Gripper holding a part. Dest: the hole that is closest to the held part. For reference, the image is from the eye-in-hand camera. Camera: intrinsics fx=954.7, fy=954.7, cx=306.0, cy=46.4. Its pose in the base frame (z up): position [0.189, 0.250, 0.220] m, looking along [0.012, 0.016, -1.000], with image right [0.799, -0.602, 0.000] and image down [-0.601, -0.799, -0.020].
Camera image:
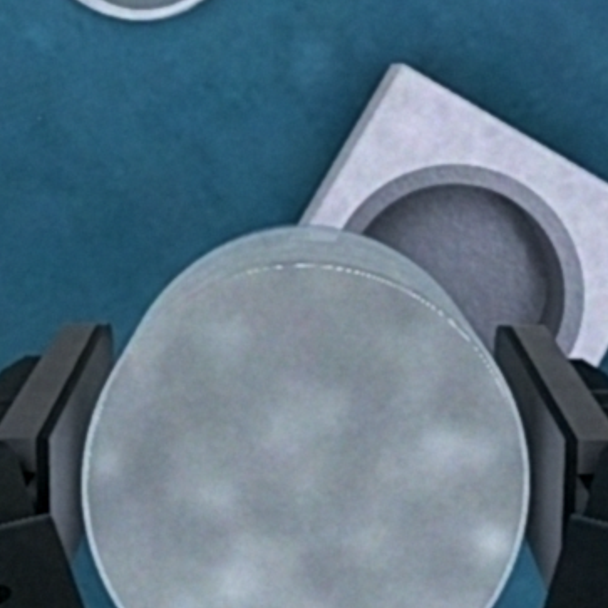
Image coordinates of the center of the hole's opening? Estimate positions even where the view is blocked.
(454, 294)
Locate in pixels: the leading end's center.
(303, 400)
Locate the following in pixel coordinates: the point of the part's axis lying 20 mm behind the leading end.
(305, 451)
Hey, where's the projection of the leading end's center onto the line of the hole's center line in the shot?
(549, 441)
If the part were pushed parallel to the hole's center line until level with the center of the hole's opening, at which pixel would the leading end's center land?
(304, 269)
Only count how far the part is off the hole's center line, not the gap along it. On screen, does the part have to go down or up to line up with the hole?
Down
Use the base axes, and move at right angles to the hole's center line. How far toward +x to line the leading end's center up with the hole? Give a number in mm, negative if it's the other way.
27.3
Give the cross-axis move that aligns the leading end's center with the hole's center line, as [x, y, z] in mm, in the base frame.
[27.3, -28.6, 0.0]
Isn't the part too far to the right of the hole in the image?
No
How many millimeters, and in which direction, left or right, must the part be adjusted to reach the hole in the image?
39.0 mm, right
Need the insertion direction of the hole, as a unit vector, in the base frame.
[0.00, 0.00, -1.00]
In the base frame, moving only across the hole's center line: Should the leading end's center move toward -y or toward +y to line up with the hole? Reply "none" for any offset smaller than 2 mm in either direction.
-y
